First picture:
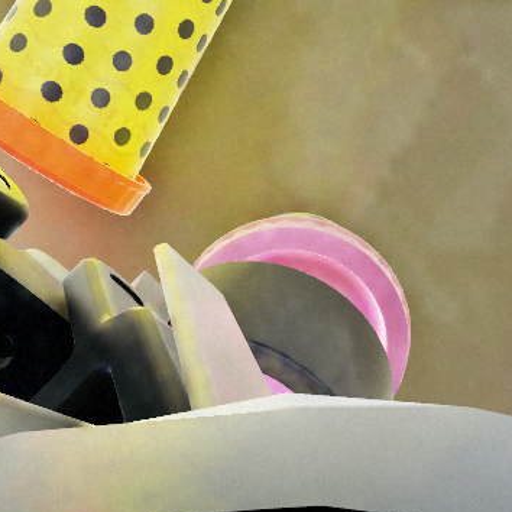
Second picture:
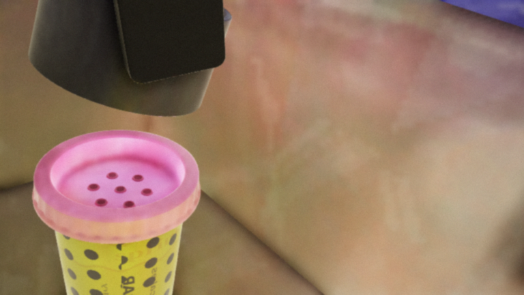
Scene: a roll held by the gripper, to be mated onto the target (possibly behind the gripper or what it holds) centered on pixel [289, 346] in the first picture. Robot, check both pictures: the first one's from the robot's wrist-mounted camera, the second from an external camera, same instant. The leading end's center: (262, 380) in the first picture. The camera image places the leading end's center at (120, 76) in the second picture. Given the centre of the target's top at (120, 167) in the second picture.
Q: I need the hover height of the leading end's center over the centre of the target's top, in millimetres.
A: 33
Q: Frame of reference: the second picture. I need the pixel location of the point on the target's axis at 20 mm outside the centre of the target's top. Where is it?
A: (119, 110)
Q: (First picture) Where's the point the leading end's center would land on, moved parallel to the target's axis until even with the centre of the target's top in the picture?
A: (273, 326)
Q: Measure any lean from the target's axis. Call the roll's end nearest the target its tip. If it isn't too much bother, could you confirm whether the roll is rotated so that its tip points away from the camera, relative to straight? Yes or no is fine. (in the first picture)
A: No
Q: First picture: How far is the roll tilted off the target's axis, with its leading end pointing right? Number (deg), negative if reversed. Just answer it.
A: 9
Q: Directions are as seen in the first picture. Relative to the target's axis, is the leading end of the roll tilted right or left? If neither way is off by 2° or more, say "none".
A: Right
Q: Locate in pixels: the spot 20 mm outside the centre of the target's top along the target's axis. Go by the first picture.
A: (284, 378)
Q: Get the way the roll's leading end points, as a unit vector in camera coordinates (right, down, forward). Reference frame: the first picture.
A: [0.24, -0.47, 0.85]
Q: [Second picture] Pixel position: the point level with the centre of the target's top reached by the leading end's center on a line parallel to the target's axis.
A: (121, 176)
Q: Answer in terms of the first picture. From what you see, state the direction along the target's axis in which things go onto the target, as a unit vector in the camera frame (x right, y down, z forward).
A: [0.06, -0.30, 0.95]
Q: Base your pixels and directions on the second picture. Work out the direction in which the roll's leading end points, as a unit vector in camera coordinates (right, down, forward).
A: [-0.37, 0.85, 0.37]
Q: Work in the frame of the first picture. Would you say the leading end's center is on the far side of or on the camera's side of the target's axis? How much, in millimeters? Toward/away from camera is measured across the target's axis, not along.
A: 4 mm to the camera's side
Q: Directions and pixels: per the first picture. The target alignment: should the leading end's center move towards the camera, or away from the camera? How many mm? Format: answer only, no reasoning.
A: 4 mm away
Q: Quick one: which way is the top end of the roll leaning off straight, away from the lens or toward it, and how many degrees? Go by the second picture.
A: Away from the lens, 3°
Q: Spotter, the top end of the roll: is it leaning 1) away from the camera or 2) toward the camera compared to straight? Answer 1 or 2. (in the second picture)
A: 1
